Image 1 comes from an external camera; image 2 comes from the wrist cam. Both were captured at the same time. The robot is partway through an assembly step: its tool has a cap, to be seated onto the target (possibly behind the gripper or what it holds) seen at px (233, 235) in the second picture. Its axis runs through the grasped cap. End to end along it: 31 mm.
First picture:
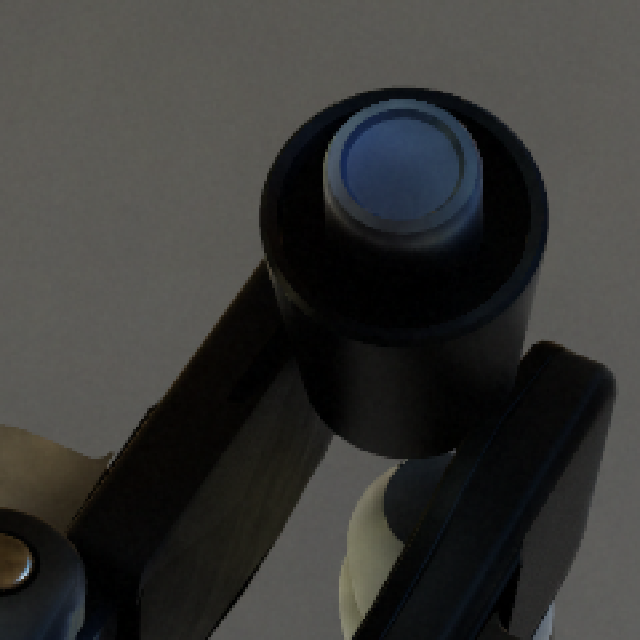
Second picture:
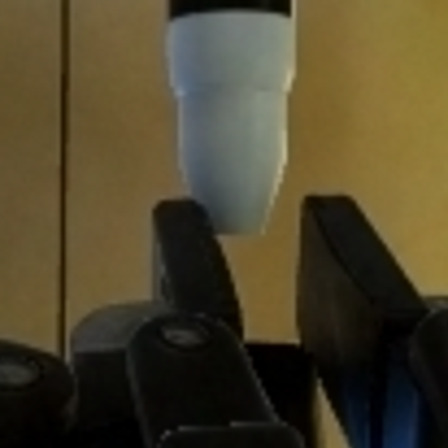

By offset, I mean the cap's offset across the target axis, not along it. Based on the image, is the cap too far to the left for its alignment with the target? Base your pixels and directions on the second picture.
No
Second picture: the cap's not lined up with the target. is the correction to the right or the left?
to the left
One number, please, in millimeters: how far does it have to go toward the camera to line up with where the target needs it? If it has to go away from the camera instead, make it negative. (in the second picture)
+4.9 mm
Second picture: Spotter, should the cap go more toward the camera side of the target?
Yes
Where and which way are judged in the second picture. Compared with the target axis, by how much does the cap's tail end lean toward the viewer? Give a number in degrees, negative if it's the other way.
-4.8
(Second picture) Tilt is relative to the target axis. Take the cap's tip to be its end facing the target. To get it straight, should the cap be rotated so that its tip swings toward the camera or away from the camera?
Away from the camera
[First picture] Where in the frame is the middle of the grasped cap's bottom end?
(408, 364)
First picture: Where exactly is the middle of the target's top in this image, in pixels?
(436, 503)
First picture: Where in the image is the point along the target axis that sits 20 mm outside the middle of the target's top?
(428, 414)
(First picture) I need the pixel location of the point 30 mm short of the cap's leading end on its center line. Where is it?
(402, 168)
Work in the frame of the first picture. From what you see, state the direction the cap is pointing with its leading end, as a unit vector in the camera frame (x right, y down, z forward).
[-0.01, 0.34, 0.94]
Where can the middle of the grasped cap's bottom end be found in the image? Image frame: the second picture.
(257, 349)
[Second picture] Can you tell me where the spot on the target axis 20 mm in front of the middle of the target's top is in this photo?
(236, 389)
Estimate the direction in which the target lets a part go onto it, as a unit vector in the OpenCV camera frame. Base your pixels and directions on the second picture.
[0.00, -0.99, 0.15]
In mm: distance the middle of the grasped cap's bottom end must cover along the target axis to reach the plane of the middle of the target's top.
15.1 mm
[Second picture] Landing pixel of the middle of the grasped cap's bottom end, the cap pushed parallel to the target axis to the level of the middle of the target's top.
(255, 236)
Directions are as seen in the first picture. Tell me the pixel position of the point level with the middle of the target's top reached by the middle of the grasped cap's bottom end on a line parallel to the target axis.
(416, 433)
